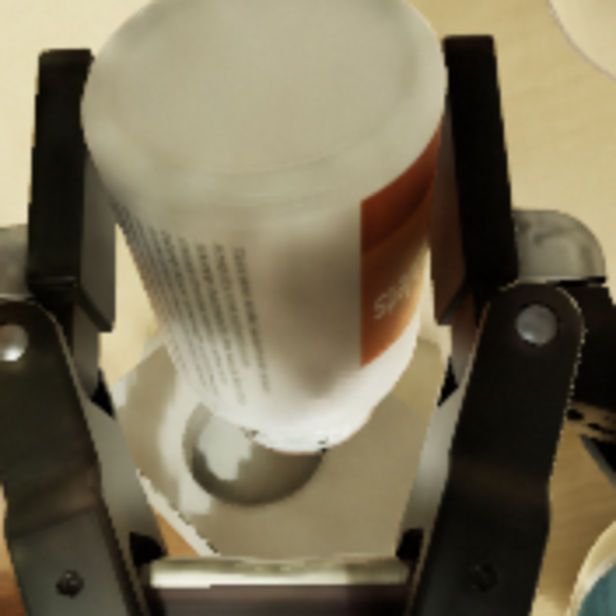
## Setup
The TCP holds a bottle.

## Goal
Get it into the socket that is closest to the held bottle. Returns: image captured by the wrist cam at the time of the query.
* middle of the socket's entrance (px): [253, 437]
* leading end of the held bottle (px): [299, 383]
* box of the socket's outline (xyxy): [182, 376, 326, 506]
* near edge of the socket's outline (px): [265, 505]
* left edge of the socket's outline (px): [182, 452]
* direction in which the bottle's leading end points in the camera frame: [0.11, 0.55, 0.83]
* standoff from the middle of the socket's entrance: 39.9 mm
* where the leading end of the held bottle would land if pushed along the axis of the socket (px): [310, 459]

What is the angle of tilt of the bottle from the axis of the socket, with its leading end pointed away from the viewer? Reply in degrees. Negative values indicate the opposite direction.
1.2

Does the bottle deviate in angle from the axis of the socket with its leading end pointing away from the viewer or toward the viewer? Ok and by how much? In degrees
away, 1.2°

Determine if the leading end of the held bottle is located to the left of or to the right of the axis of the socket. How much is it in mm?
right, 14.1 mm

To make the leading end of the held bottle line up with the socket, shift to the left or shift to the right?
left

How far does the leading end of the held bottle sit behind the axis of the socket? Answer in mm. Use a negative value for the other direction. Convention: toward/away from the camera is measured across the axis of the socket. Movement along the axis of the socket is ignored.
-10.0

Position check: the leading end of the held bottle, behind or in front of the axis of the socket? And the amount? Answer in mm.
in front, 10.0 mm

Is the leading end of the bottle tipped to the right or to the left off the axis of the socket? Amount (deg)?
0.0°

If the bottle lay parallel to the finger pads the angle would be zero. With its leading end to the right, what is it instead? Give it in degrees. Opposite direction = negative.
3.9
